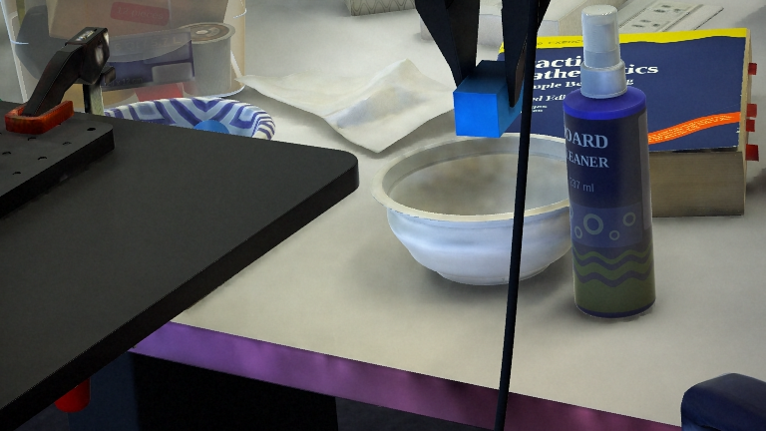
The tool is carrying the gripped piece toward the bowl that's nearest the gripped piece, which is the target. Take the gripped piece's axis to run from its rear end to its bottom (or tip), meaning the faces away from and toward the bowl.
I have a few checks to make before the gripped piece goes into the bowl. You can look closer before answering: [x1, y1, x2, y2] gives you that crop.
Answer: [260, 0, 680, 420]
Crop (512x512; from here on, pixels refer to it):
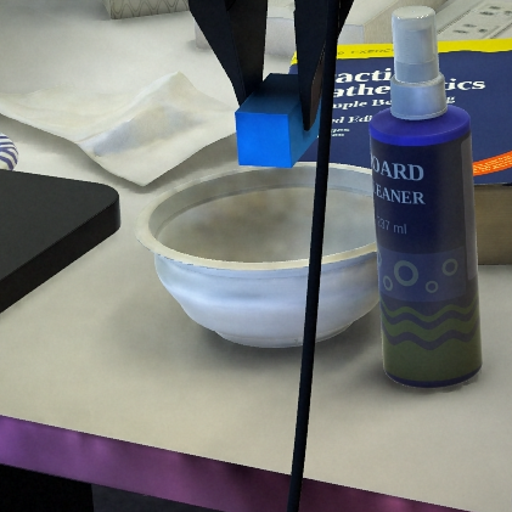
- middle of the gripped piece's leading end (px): (282, 146)
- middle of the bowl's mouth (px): (279, 213)
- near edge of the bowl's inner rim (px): (282, 263)
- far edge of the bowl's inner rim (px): (276, 167)
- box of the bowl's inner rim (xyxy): [148, 167, 409, 263]
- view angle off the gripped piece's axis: 69°
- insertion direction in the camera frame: [0.08, 0.93, 0.37]
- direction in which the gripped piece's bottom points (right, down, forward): [0.08, 0.92, 0.38]
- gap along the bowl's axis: 31 mm
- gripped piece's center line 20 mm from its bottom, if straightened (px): (280, 110)
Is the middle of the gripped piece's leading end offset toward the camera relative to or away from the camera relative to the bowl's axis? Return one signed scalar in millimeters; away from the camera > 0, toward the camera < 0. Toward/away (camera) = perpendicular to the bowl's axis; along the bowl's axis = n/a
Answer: 18
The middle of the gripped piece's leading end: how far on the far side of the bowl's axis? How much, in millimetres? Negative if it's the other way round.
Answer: 18
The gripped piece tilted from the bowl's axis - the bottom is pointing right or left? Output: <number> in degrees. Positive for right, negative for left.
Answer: 0
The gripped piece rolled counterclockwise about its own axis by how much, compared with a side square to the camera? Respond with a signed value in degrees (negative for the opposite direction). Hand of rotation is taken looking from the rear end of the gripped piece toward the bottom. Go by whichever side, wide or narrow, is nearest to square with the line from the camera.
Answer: -19
